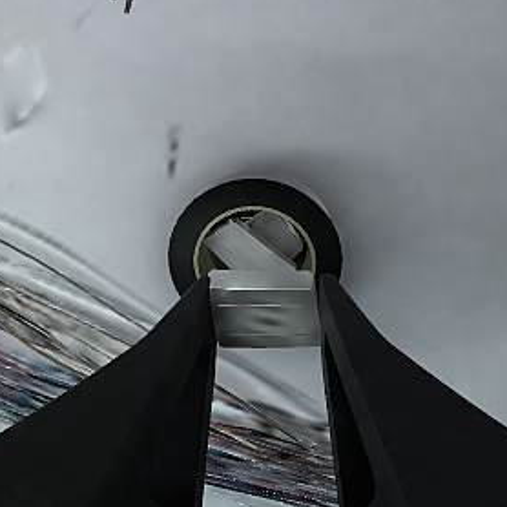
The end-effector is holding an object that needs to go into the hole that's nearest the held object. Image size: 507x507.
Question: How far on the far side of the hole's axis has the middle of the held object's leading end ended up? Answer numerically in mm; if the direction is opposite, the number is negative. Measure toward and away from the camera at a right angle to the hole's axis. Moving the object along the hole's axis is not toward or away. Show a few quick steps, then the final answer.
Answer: Leading end at (267, 299), hole at (254, 265)
Gap along the axis ≈ 26.4 mm
Pushed straight in, it lands at (269, 264)
Its miss has a component of 1.9 px to the near side
Scale that way ≈ 2.84 px/mm
Offset = 1.9 / 2.84 = 0.7 mm
So: -0.7
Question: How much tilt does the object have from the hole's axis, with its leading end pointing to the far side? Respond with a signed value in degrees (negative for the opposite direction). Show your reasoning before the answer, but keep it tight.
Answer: Leading end at (267, 299)
10 mm back along its center line: (267, 324)
If it were straight, that would be at (267, 317)
The difference has a component of 7.7 px to the far side
At about 3.5 px/mm, that's 7.7 / 3.5 = 2.2 mm
Its tail end leans asin(2.2 / 10) = 13° that way, so its leading end points to the near side
So: -13
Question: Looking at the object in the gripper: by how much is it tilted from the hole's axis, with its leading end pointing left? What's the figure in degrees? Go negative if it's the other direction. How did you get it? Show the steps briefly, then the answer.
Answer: Leading end at (267, 299)
10 mm back along its center line: (267, 324)
If it were straight, that would be at (267, 317)
The difference has a component of 1.1 px right
At about 4.17 px/mm, that's 1.1 / 4.17 = 0.3 mm
Its tail end leans asin(0.3 / 10) = 2° that way, so its leading end points left
So: 2
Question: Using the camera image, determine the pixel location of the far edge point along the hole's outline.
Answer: (249, 315)
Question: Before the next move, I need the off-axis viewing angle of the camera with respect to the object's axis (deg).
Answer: 39
